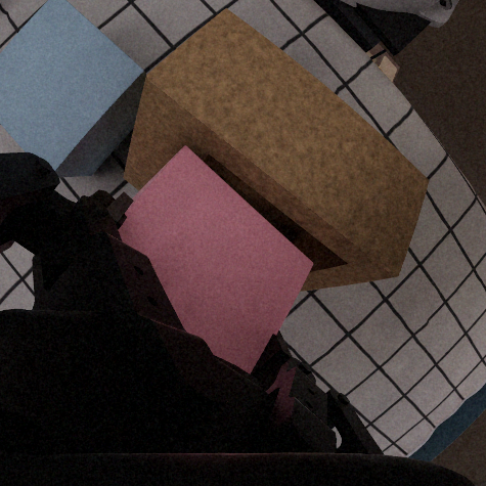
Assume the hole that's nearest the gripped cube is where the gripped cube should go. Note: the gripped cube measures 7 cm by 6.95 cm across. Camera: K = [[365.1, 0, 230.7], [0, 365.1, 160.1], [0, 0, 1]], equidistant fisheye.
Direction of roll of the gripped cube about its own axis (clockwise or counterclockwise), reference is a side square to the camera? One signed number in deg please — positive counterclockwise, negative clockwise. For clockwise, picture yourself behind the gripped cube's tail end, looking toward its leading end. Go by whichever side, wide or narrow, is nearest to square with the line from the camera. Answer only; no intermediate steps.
-15
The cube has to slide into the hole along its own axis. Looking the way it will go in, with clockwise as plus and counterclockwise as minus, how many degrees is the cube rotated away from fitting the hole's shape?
+8°
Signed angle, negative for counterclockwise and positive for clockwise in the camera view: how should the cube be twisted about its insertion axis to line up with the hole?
-8°
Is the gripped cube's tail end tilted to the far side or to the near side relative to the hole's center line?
Near side
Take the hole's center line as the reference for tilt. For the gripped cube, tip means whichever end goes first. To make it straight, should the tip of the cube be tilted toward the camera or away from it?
The tip should be tilted 5° toward the camera.
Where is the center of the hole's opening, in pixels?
(245, 230)
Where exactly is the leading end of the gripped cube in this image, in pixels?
(213, 225)
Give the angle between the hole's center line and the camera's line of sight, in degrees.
68°
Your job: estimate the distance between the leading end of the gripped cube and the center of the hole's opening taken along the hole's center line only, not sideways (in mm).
6 mm
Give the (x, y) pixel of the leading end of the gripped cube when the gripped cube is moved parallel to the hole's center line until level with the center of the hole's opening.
(220, 215)
